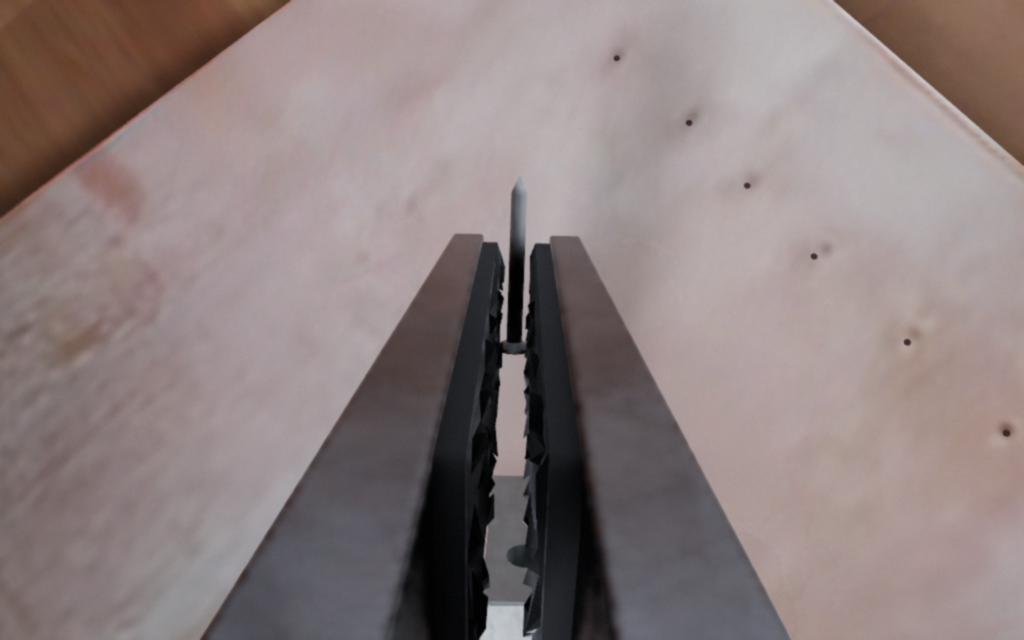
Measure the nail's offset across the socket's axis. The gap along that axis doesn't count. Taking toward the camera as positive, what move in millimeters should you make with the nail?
-13.7 mm

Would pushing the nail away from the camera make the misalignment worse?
No

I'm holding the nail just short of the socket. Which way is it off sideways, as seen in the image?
Left.

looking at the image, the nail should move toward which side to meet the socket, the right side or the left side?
the right side
